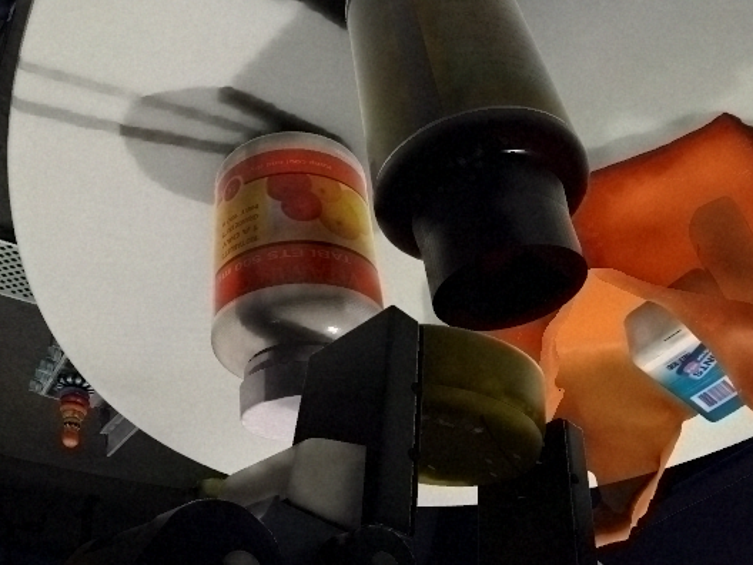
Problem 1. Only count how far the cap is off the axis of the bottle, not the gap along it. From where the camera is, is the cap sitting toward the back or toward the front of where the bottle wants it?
front
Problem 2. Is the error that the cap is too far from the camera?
No
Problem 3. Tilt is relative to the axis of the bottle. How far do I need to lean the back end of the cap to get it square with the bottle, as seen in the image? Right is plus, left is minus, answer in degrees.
17°
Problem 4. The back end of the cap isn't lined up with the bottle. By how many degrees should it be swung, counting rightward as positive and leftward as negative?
+17°
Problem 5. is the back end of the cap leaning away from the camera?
no
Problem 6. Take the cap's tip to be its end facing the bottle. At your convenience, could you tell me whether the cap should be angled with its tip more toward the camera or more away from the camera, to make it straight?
Toward
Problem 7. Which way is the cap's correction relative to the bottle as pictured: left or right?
Right
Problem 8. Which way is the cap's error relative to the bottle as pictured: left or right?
Left
